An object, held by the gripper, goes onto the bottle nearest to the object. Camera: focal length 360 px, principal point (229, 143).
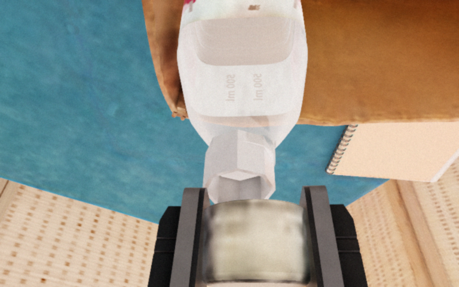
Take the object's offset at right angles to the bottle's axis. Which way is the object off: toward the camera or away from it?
Toward the camera, 9 mm.
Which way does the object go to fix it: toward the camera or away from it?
Away from the camera, 9 mm.
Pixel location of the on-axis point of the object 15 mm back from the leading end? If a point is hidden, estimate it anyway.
(255, 263)
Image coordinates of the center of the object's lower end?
(254, 213)
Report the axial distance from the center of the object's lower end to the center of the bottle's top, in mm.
15
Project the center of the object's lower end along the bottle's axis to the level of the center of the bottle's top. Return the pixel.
(253, 175)
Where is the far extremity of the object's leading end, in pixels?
(253, 224)
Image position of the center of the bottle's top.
(238, 190)
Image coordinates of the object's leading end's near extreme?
(255, 198)
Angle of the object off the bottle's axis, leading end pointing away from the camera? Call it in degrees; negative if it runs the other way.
-15.9
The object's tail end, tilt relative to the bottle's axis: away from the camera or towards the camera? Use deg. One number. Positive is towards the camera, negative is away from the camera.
-15.9
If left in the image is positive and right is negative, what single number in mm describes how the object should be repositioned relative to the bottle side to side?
+5 mm
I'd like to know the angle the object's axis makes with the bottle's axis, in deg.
15.9
